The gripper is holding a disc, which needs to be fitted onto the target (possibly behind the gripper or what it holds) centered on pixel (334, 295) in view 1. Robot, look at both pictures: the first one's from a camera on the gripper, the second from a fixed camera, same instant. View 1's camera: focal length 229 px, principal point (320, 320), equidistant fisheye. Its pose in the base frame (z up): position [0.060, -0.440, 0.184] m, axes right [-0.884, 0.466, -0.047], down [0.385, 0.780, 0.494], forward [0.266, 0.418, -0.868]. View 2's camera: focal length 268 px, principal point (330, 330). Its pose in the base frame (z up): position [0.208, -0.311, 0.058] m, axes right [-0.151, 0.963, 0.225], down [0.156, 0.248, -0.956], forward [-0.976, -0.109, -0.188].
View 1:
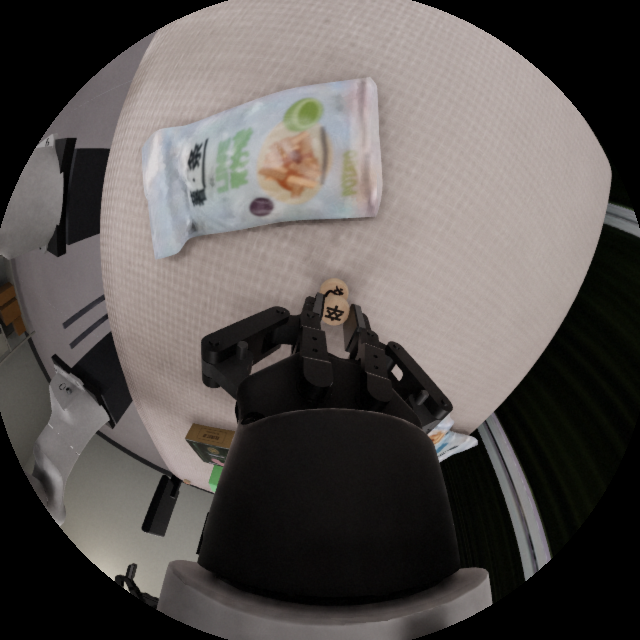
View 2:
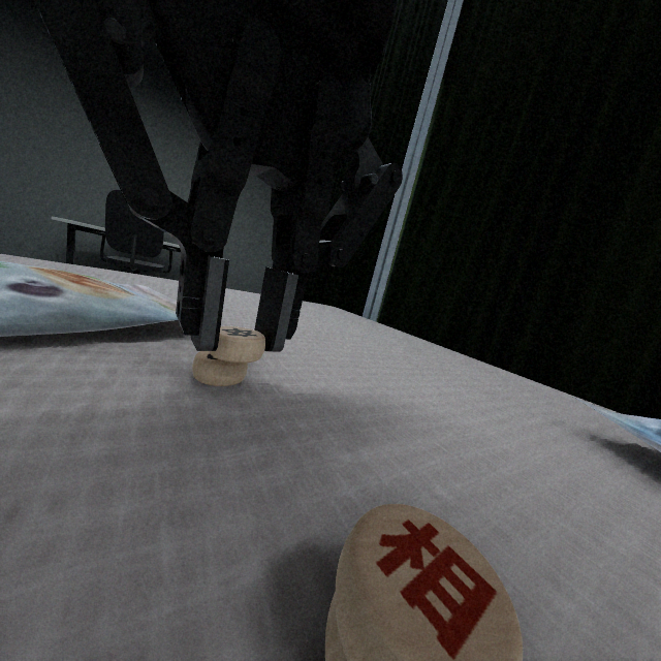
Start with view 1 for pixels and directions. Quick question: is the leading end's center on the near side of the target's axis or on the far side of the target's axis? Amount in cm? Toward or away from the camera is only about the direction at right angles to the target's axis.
far side, 0.92 cm
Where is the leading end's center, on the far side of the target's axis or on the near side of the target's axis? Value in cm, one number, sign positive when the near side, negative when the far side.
-0.92
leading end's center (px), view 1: (334, 307)
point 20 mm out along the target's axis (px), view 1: (334, 305)
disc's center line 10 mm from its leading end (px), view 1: (334, 312)
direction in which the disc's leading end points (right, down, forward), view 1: [0.05, -0.48, 0.88]
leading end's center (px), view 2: (235, 354)
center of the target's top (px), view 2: (222, 355)
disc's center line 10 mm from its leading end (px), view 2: (239, 333)
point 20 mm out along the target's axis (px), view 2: (229, 315)
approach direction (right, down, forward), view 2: [-0.23, 0.96, 0.19]
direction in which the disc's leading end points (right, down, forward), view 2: [-0.21, 0.96, 0.18]
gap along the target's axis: 0.39 cm
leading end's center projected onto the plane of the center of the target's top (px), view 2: (234, 362)
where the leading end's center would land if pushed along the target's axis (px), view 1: (334, 305)
